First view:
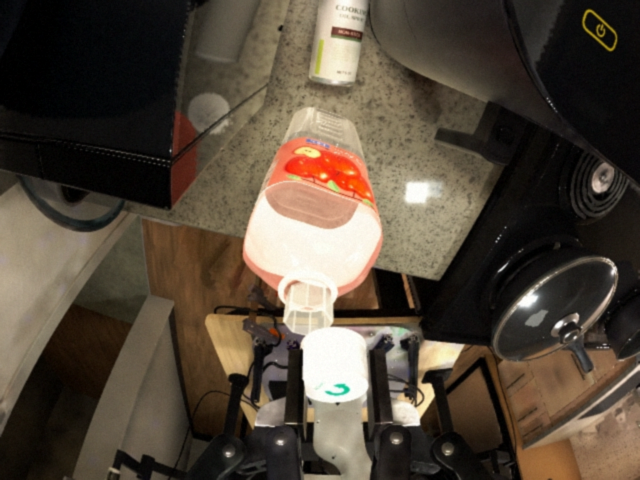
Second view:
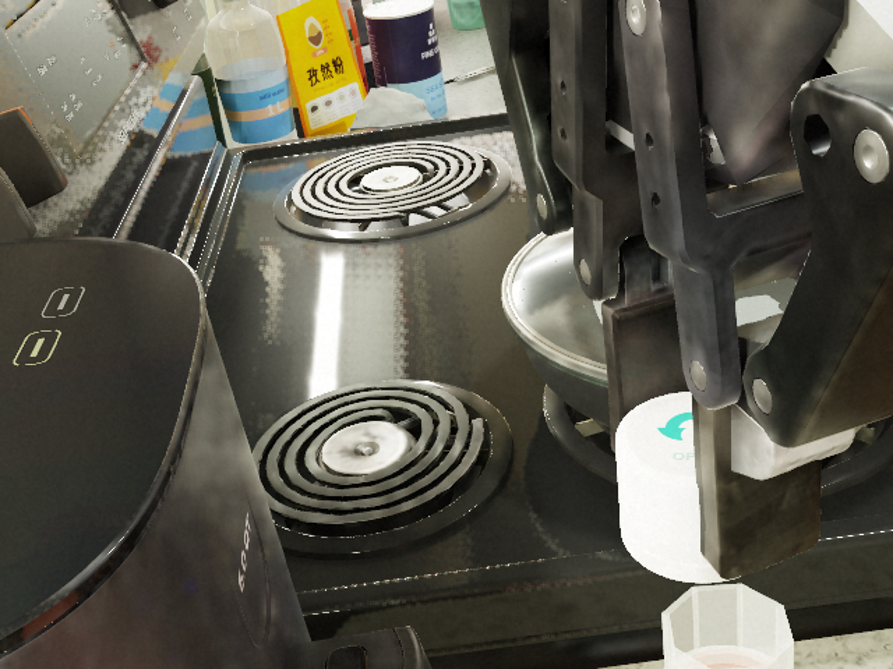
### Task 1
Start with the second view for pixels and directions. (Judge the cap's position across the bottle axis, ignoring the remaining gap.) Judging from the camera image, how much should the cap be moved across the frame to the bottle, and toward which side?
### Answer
4.8 mm toward the right

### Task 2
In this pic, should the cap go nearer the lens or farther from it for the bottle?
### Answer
Nearer

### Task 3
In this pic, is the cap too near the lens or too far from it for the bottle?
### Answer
Too far
